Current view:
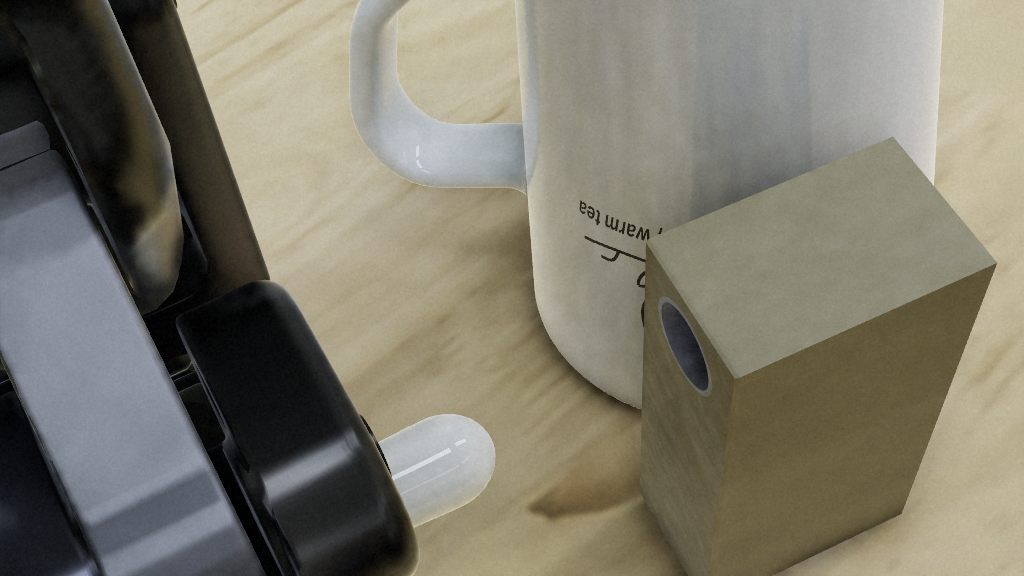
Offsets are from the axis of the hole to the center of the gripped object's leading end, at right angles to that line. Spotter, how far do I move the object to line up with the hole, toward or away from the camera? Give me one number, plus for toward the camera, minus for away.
+2.1 mm
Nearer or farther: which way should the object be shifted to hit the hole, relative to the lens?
Nearer
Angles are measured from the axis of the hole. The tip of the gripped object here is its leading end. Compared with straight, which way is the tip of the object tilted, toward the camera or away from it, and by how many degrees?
Away from the camera, 4°
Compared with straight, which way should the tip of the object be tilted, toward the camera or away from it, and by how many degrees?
Toward the camera, 4°
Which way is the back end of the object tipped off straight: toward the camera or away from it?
The back end is tipped toward the camera.
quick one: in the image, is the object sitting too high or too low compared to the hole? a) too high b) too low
b
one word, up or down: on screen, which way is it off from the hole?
down
